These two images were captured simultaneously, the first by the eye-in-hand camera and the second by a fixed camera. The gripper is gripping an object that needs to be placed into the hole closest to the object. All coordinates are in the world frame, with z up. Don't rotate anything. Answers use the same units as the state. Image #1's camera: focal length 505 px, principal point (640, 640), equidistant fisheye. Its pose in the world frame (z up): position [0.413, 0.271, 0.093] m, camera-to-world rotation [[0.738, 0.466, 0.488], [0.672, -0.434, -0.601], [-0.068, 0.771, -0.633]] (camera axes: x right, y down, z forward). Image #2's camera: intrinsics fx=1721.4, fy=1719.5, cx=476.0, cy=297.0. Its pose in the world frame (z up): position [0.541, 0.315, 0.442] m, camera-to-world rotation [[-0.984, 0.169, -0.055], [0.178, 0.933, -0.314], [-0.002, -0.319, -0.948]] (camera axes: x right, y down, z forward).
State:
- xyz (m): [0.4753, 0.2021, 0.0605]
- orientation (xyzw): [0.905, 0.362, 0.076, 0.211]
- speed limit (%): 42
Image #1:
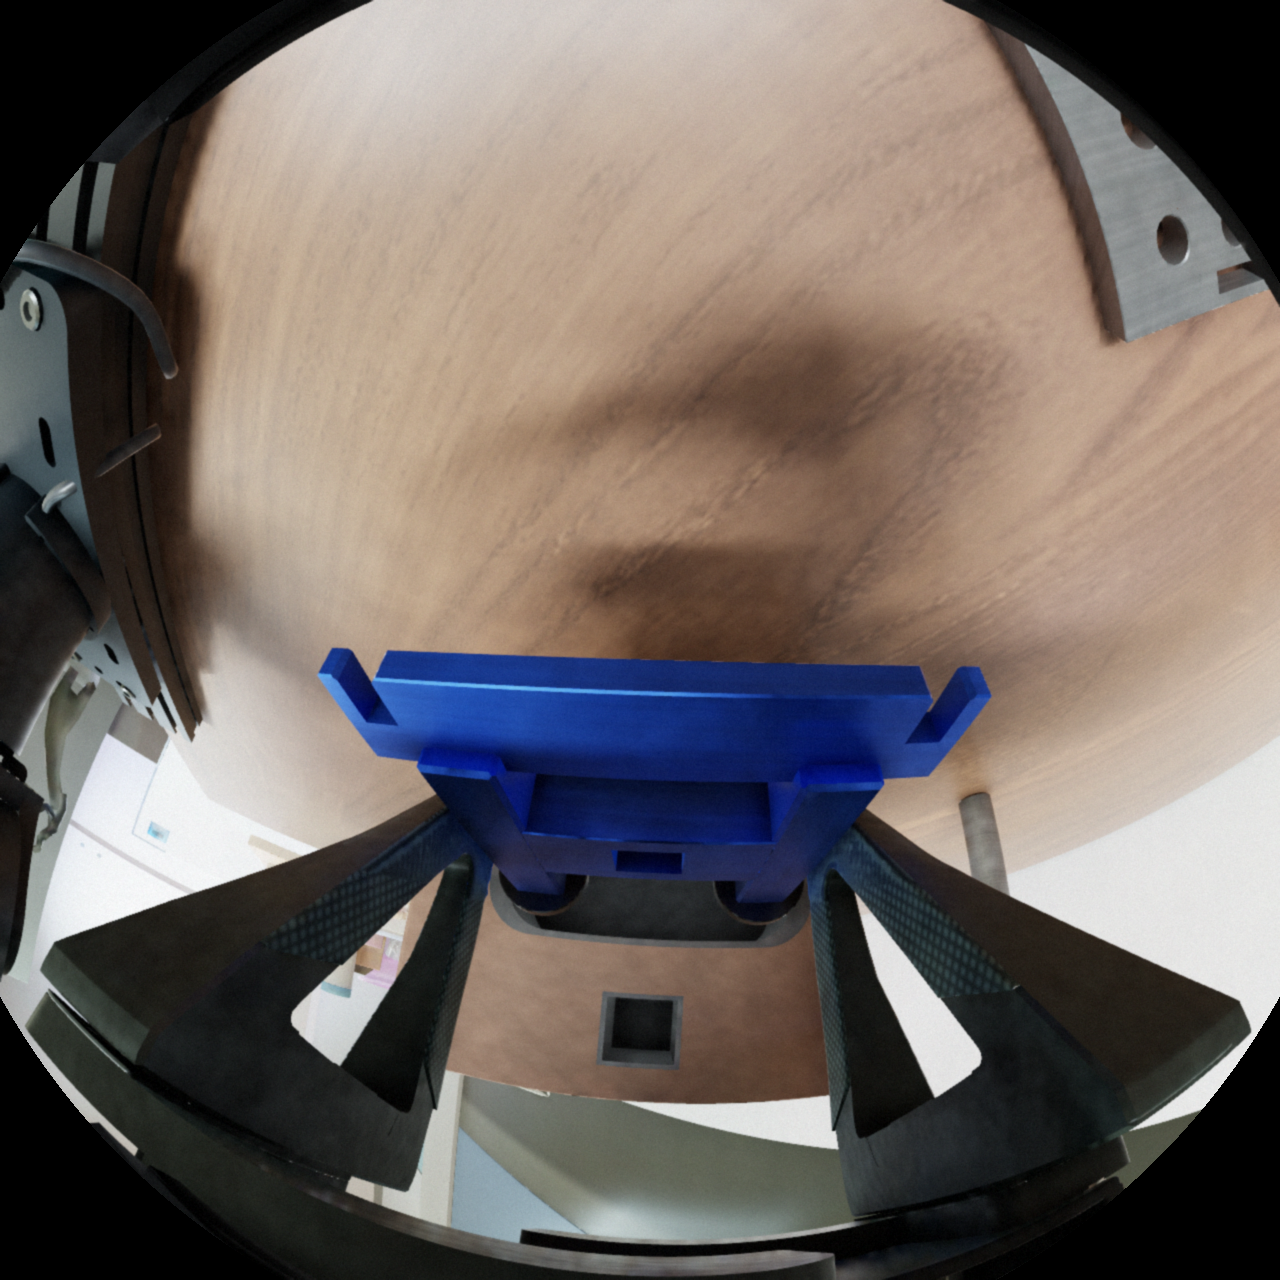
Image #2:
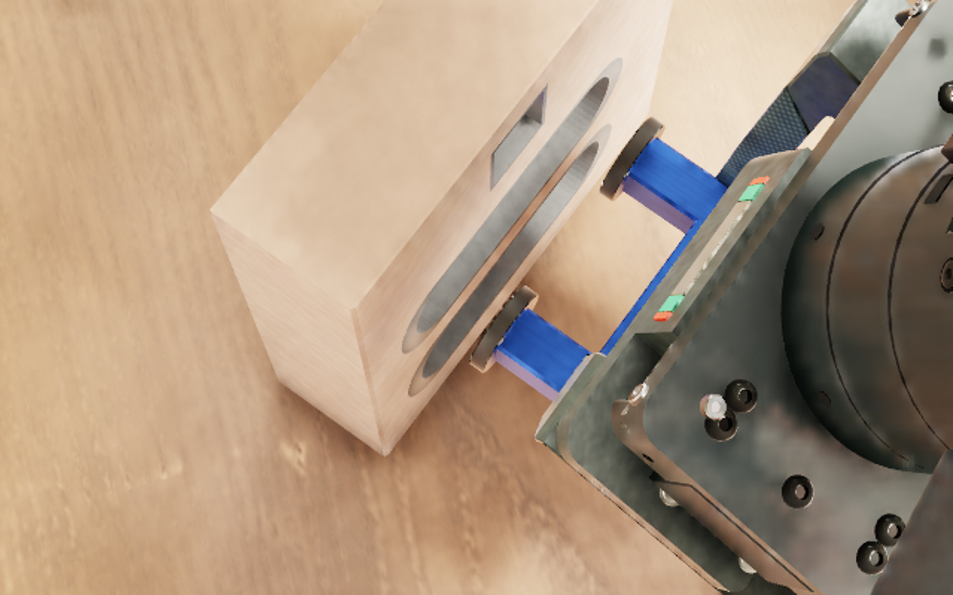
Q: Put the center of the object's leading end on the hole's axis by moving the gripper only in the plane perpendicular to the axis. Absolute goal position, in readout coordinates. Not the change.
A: [0.4751, 0.2019, 0.0611]
